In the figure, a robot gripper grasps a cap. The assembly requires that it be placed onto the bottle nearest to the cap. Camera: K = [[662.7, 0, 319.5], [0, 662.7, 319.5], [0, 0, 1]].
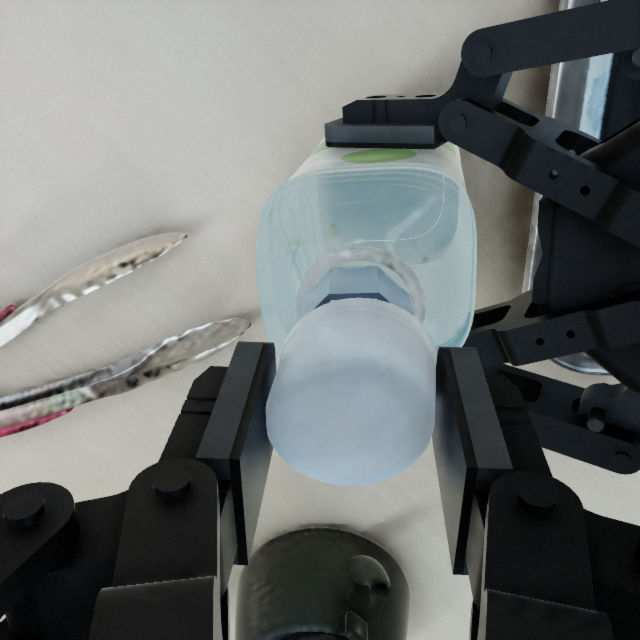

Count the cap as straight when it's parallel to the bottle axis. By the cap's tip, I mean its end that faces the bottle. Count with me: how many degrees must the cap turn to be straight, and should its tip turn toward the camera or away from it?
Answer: 8 degrees, away from the camera.

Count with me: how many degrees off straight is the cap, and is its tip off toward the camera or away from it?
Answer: 8 degrees, toward the camera.

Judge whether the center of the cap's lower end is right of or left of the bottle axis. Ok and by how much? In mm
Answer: right, 0.6 mm
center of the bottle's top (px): (356, 347)
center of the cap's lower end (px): (358, 363)
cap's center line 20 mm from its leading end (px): (357, 428)
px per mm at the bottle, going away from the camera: 4.1
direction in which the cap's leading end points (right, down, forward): [0.06, -0.54, 0.84]
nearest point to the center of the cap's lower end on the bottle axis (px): (356, 364)
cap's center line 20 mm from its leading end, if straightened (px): (358, 415)
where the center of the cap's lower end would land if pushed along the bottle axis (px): (358, 346)
